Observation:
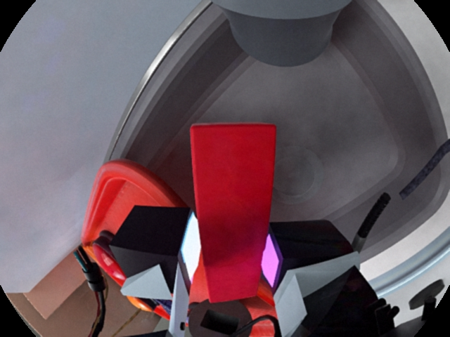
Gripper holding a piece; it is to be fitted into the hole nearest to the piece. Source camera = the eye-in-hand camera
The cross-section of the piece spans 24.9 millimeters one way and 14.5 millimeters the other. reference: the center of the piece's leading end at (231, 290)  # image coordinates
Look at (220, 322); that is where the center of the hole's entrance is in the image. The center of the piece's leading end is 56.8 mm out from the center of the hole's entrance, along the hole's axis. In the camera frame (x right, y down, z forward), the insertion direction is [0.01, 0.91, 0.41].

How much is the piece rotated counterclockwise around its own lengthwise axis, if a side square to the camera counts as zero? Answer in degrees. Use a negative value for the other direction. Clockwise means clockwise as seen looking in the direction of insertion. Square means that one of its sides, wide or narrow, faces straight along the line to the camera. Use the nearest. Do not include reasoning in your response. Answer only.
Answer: 11
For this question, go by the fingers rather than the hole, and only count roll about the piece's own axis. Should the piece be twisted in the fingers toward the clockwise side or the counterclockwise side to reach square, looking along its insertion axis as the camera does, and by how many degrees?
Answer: the clockwise side, 9 degrees
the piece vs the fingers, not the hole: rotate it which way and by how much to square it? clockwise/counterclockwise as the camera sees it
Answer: clockwise, 9°
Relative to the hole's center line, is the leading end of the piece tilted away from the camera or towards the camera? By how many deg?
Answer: 6 degrees towards
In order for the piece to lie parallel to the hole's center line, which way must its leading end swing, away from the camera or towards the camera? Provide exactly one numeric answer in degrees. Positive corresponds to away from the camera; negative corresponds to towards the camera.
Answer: 6
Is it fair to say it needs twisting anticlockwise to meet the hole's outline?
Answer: No
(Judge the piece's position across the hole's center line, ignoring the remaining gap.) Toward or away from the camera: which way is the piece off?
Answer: Away from the camera
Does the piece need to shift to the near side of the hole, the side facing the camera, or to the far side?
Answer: near
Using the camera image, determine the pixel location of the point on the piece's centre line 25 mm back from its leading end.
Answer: (231, 261)
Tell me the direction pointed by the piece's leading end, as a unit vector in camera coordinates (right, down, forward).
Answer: [0.02, 0.95, 0.30]
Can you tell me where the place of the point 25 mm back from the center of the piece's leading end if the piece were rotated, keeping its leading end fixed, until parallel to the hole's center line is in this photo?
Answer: (232, 266)
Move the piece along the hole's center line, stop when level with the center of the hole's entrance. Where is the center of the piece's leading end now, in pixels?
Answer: (230, 318)
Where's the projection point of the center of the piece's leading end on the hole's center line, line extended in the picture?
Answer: (216, 296)
